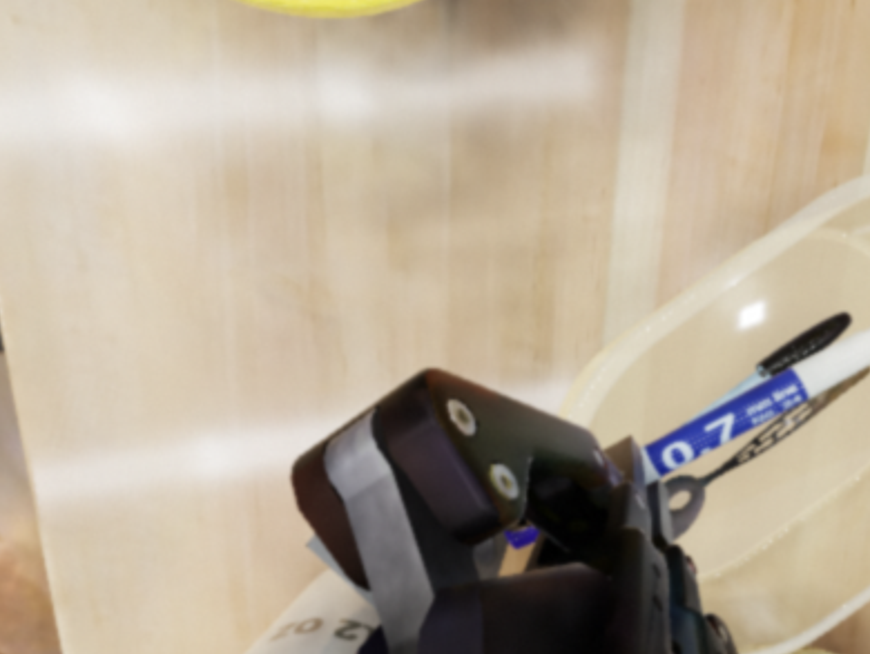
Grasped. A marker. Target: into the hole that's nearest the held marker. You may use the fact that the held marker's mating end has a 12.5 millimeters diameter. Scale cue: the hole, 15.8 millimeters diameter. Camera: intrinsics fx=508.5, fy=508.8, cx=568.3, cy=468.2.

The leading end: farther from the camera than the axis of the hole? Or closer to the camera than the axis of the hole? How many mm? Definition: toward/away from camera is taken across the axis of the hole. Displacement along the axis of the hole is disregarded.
2 mm closer
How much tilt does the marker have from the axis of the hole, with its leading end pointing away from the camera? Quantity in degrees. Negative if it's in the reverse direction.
-4
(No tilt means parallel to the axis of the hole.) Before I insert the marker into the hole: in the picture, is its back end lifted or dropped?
Lifted
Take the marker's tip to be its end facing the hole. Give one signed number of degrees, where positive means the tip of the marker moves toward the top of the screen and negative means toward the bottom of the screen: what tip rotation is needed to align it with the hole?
2
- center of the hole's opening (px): (480, 540)
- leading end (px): (512, 536)
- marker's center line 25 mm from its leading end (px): (572, 505)
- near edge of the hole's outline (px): (468, 546)
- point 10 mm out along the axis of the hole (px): (501, 530)
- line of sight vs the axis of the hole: 56°
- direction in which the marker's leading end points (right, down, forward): [-0.83, 0.47, 0.29]
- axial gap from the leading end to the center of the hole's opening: 14 mm
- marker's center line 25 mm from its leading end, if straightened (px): (571, 508)
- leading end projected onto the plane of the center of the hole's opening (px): (481, 552)
